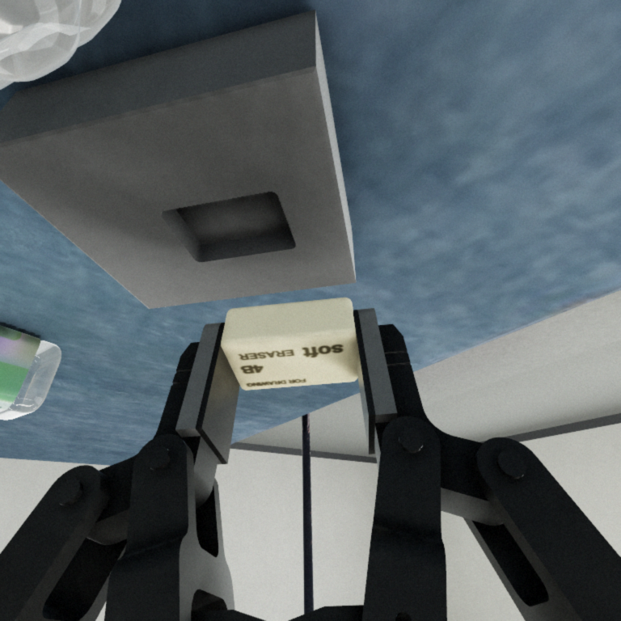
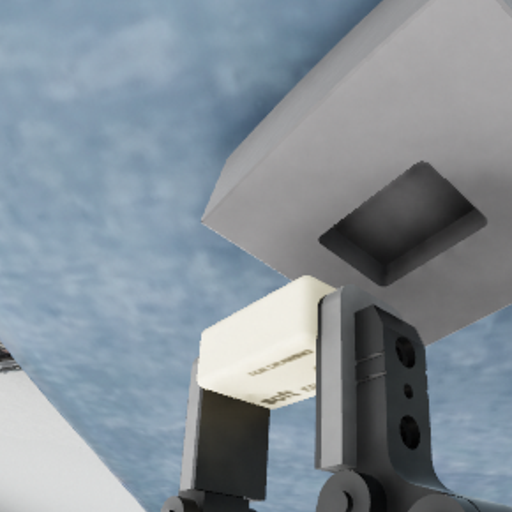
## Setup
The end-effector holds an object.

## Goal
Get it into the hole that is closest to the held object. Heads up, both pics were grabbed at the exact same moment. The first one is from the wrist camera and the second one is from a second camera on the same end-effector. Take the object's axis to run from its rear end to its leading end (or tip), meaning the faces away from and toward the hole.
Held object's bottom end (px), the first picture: x=294, y=327
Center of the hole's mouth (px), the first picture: x=231, y=231
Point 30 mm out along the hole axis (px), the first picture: x=220, y=301
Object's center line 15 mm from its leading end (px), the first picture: x=293, y=363
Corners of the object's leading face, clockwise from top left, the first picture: x=226, y=306, x=350, y=294, x=353, y=345, x=246, y=355
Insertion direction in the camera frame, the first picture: [0.00, -0.85, 0.52]
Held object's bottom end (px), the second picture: x=288, y=320
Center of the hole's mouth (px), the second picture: x=401, y=230
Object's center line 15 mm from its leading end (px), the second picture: x=286, y=377
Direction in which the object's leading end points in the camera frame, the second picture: [0.04, -0.91, 0.40]
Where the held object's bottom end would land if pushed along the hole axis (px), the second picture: x=308, y=231
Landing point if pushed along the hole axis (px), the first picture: x=296, y=254
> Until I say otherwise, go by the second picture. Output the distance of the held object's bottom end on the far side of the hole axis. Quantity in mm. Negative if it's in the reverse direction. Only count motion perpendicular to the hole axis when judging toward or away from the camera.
5
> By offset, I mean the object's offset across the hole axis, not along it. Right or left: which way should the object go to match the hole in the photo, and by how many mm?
Right, 26 mm
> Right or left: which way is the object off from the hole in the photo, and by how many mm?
Left, 26 mm
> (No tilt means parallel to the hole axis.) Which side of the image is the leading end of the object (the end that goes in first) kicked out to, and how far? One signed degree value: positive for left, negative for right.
8°
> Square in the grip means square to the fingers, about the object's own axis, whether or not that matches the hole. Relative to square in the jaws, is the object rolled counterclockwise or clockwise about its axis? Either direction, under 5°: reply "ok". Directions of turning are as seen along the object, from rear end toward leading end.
ok
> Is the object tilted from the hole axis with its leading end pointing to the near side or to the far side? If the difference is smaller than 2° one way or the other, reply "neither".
Near side
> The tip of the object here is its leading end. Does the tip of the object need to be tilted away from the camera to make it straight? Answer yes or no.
yes
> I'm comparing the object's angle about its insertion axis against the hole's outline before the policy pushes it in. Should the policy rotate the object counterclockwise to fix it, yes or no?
Yes.
